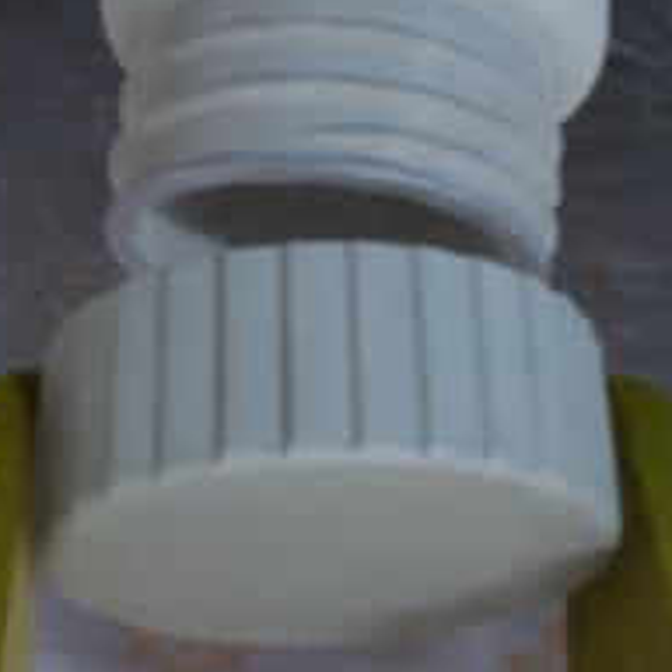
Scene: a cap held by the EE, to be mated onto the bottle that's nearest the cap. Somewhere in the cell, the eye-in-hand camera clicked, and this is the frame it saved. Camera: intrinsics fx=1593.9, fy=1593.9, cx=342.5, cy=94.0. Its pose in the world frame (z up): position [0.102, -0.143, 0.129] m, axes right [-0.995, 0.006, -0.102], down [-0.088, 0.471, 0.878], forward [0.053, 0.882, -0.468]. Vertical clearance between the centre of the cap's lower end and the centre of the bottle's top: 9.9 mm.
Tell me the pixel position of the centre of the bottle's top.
(324, 265)
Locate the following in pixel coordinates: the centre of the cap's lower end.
(323, 374)
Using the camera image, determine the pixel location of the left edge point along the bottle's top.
(100, 239)
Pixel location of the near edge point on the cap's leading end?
(334, 239)
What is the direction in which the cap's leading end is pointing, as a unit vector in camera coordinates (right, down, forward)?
[-0.03, -0.83, 0.56]
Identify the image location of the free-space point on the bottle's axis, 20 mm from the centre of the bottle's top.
(295, 514)
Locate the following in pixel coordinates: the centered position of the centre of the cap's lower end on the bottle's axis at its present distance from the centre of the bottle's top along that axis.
(310, 384)
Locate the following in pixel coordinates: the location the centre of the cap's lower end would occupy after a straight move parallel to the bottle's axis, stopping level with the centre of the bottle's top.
(337, 253)
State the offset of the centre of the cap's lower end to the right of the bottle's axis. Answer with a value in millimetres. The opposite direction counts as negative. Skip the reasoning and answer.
+1
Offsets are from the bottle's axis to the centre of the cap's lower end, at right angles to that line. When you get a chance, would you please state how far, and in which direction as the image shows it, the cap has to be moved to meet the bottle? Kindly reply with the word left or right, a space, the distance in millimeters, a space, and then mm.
left 1 mm
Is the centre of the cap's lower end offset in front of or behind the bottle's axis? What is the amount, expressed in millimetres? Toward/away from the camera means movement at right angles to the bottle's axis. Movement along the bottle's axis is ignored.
3 mm in front
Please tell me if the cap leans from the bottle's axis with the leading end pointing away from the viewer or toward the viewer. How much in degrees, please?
7° away
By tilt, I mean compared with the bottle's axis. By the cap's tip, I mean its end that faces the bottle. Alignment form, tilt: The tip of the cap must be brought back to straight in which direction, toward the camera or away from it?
The tip must be brought back 7° toward the camera.
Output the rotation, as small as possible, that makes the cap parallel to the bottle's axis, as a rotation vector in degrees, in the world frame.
[-6, 8, 0]
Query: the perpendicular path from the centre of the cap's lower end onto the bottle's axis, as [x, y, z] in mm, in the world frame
[1.0, 2.7, 0.0]
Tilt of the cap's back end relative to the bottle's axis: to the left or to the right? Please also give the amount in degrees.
7° right
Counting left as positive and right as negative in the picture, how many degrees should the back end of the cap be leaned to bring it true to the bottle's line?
7°
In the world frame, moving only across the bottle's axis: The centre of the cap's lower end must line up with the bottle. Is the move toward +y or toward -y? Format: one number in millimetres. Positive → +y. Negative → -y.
+3
